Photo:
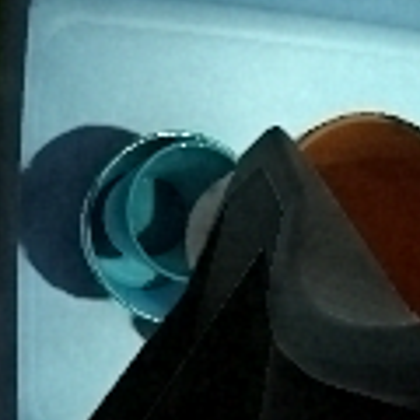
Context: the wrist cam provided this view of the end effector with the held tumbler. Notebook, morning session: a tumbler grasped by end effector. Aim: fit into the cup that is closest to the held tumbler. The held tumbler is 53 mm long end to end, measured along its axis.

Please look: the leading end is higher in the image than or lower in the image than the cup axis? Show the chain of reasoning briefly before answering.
Leading end at [251, 242], cup at [194, 211]
Gap along the axis ≈ 67.6 mm
Pushed straight in, it lands at [160, 242]
Its miss has a component of 29.1 px toward the bottom of the picture
Scale that way ≈ 3.51 px/mm
Offset = 29.1 / 3.51 = 8.3 mm
Answer: lower

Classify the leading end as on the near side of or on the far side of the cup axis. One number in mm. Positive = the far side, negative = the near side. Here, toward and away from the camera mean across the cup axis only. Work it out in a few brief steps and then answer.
Leading end at [251, 242], cup at [194, 211]
Gap along the axis ≈ 67.6 mm
Pushed straight in, it lands at [160, 242]
Its miss has a component of 36.4 px to the near side
Scale that way ≈ 3.33 px/mm
Offset = 36.4 / 3.33 = 10.9 mm
Answer: -10.9
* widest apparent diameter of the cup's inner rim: 132 px
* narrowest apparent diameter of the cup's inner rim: 124 px
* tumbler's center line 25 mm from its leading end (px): [302, 240]
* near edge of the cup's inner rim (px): [130, 214]
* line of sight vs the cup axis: 19°
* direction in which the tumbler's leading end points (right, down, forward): [-0.45, 0.07, 0.89]
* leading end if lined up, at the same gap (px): [295, 201]
